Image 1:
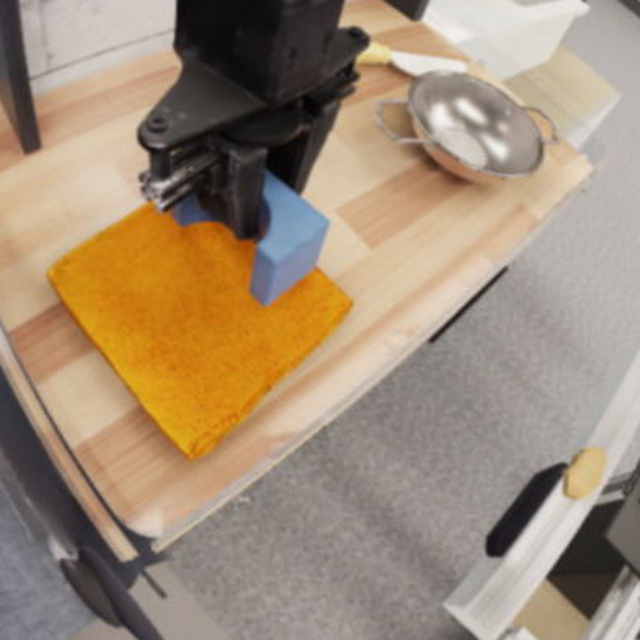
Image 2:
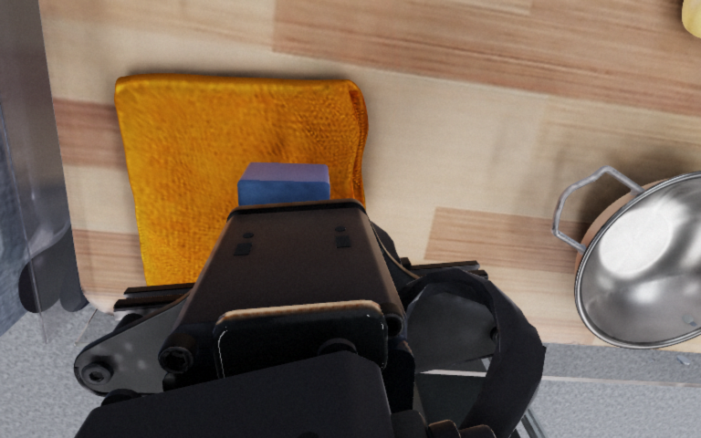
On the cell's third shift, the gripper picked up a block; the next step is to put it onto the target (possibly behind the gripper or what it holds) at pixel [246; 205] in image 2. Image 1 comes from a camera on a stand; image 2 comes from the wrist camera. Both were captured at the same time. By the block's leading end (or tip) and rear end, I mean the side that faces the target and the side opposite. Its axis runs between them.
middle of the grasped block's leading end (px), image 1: (241, 242)
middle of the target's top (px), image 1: (197, 289)
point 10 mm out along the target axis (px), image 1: (197, 278)
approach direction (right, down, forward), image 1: [-0.26, 0.55, 0.80]
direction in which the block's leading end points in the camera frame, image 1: [-0.22, 0.61, 0.76]
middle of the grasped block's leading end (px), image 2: (288, 234)
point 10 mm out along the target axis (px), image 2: (243, 213)
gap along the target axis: 23 mm
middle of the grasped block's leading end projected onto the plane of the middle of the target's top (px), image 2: (292, 212)
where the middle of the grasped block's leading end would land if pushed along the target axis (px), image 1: (236, 269)

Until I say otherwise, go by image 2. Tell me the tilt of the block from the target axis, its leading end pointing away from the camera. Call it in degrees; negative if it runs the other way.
+5

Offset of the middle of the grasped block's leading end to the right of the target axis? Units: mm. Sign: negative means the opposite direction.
+20

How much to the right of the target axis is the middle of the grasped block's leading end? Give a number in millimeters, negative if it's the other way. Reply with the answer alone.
+20

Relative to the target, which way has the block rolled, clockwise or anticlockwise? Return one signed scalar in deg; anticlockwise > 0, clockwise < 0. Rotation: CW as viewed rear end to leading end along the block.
-2

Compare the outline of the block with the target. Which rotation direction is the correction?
Counterclockwise

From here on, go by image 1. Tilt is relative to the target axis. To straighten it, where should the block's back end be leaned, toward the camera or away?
It should be leaned toward the camera.

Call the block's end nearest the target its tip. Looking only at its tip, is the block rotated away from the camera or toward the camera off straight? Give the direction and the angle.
Toward the camera, 4°
